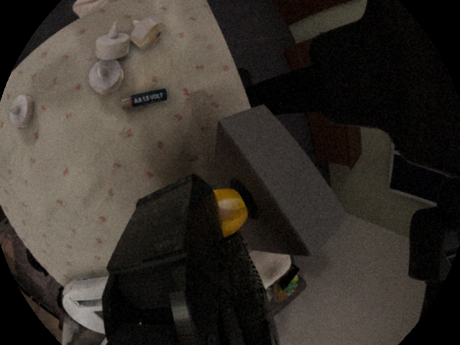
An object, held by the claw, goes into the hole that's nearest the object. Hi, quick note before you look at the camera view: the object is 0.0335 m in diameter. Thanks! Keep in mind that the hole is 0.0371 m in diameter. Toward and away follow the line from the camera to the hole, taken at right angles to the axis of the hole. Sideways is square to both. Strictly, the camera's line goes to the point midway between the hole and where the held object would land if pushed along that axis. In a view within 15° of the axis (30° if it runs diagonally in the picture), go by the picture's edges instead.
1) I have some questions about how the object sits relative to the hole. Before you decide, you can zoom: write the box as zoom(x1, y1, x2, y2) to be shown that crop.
zoom(210, 140, 320, 250)
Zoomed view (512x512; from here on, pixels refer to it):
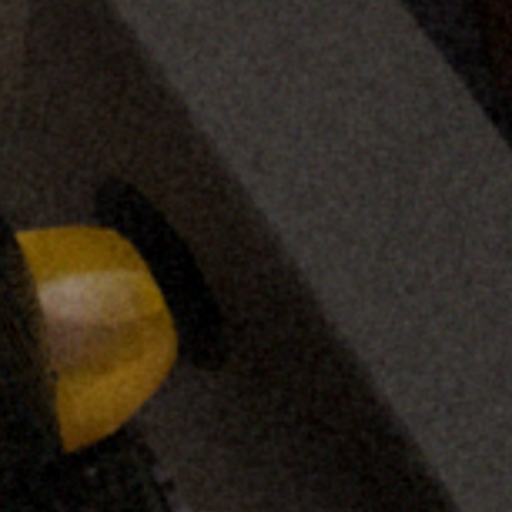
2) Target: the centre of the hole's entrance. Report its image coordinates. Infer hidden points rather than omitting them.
(156, 276)
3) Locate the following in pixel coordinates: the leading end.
(158, 288)
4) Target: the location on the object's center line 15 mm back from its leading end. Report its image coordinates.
(68, 331)
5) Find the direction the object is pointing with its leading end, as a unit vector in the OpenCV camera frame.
[0.90, -0.43, 0.01]
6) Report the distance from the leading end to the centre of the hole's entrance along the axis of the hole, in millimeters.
4 mm
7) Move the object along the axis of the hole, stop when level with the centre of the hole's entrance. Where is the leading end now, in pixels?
(179, 275)
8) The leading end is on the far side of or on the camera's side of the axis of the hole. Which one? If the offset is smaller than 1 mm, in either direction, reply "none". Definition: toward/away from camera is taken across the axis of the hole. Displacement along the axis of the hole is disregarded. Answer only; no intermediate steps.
Camera's side
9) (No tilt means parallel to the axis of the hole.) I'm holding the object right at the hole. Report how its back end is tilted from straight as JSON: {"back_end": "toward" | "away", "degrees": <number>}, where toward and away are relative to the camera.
{"back_end": "away", "degrees": 18}
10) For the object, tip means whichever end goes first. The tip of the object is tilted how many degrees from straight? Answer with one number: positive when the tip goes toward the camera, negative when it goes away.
+18°
